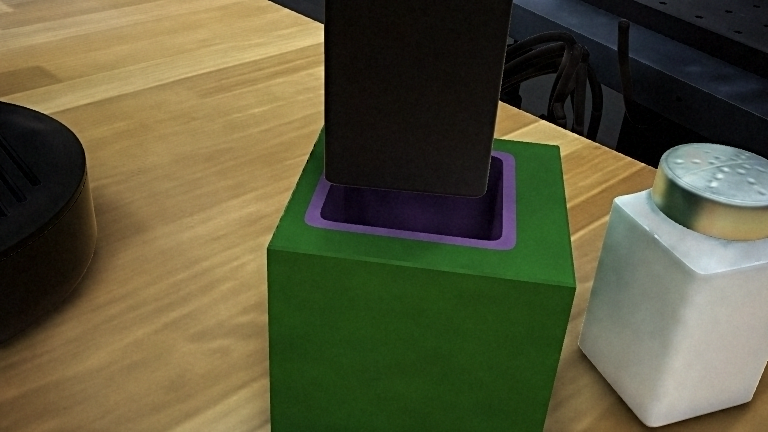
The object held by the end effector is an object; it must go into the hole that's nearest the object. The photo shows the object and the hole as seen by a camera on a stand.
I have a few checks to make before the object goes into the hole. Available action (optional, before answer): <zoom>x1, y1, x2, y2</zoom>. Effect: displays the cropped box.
<zoom>240, 0, 610, 370</zoom>
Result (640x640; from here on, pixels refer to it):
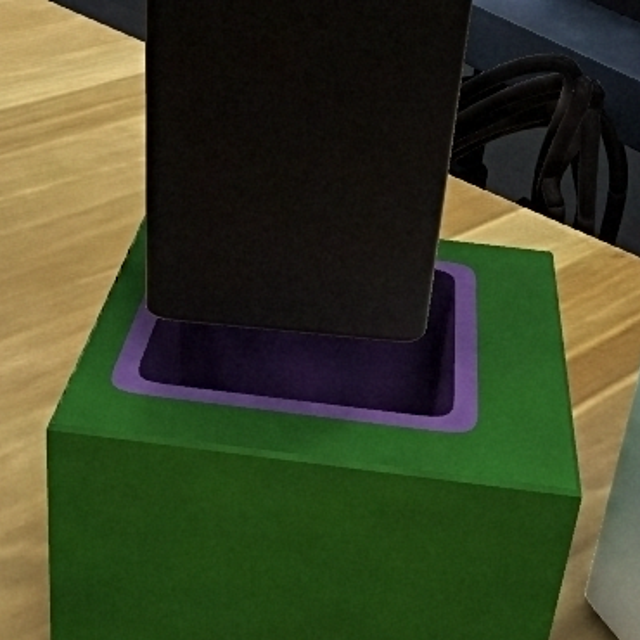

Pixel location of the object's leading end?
[293, 265]

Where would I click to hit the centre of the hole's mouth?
[307, 321]

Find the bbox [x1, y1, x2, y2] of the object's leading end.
[141, 192, 426, 351]

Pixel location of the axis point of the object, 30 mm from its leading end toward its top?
[308, 56]

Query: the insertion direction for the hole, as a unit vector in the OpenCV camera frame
[-0.06, 0.84, 0.53]

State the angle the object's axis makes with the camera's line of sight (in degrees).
59°

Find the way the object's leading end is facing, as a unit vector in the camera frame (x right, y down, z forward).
[-0.04, 0.81, 0.58]

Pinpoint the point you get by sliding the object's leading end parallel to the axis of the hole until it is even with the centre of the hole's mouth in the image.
[289, 316]

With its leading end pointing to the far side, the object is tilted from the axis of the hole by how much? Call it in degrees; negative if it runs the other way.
+4

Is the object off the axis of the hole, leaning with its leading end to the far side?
Yes

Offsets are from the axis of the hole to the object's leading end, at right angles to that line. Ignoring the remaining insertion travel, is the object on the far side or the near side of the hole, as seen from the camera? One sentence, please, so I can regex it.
It is on the far side.

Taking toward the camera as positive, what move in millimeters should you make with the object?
1 mm

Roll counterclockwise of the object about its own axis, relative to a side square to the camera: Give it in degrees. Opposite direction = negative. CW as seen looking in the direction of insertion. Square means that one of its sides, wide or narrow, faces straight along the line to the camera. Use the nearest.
-2

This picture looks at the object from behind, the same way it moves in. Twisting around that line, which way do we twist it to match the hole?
Clockwise.

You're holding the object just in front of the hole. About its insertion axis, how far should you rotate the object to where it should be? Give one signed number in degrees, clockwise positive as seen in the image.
+2°

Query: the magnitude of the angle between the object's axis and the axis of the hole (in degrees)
4°
